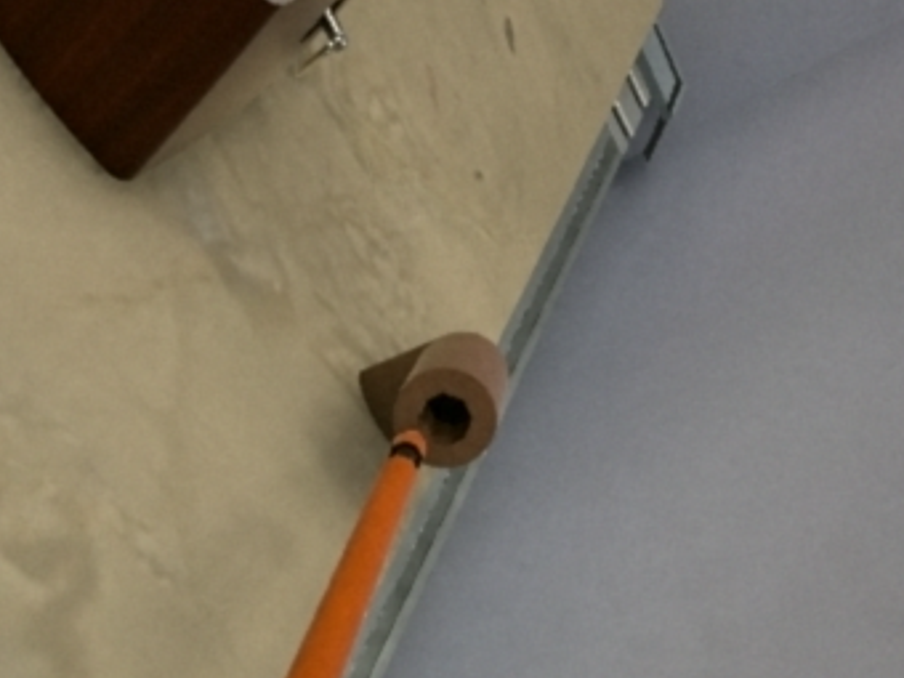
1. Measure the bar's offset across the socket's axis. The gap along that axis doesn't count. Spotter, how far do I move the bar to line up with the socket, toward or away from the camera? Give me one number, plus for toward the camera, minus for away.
+4 mm
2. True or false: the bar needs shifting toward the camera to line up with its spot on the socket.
True
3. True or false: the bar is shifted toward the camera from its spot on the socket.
False
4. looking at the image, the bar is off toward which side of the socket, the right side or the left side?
the left side
